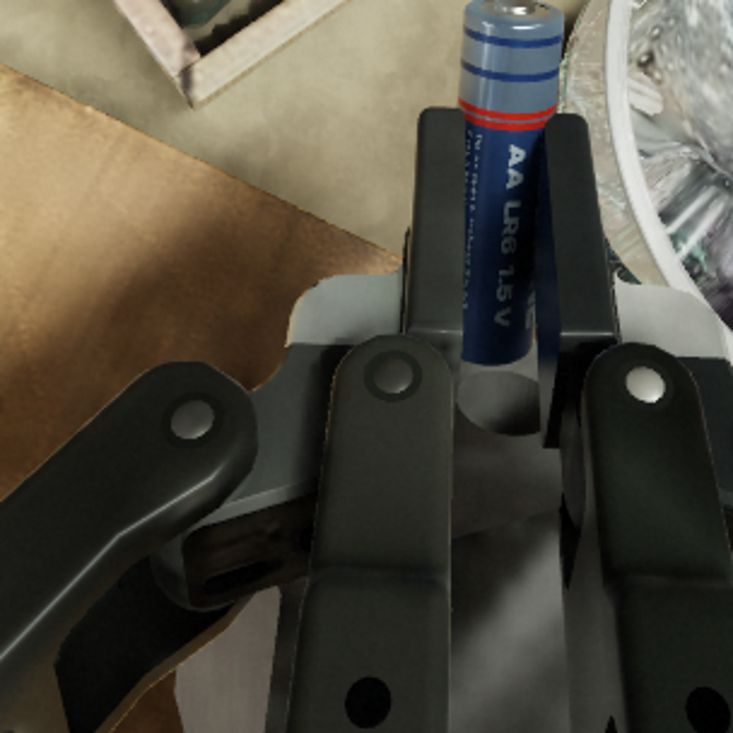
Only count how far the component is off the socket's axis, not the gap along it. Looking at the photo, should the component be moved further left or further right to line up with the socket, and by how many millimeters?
Further right, 4.3 mm
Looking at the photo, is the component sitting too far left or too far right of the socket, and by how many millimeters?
Too far left, 4.3 mm
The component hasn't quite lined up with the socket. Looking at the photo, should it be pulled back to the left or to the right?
It should be pulled back to the right.
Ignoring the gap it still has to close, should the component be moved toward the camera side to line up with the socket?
No
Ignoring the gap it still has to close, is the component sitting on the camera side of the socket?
Yes
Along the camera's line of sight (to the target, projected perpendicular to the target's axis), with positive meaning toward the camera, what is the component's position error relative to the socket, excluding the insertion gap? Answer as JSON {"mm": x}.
{"mm": 2.3}
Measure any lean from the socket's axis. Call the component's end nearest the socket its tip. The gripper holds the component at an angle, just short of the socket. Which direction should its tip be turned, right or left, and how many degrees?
Left, 3.6 degrees
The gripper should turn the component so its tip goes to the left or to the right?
So the tip goes to the left.
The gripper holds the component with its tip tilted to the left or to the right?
The tip is tilted to the right.
